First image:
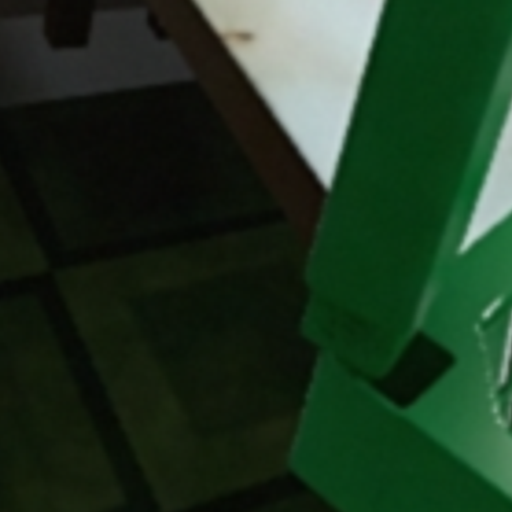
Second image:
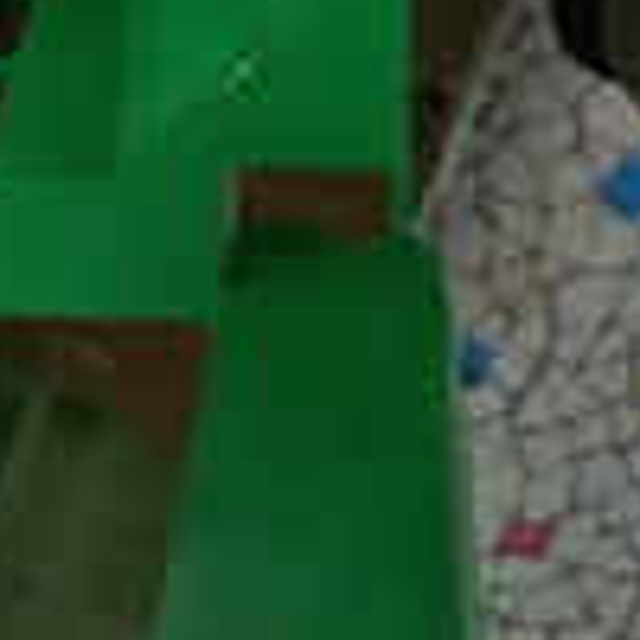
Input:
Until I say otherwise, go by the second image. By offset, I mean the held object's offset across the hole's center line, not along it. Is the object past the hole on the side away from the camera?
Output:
Yes

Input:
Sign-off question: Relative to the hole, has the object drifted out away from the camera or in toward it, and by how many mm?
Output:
Out away from the camera, 5.0 mm

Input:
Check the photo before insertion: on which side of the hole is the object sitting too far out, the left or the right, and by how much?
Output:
The right, 4.5 mm

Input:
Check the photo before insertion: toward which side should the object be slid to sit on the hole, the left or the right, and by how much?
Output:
The left, 4.5 mm

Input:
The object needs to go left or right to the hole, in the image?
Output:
Left

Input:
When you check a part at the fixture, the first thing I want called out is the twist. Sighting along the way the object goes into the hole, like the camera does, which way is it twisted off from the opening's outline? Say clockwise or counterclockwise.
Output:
counterclockwise

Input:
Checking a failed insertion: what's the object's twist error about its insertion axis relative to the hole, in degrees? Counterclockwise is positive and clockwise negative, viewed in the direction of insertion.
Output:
11°

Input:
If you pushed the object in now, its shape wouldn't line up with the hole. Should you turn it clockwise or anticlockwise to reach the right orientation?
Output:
Turn it clockwise.
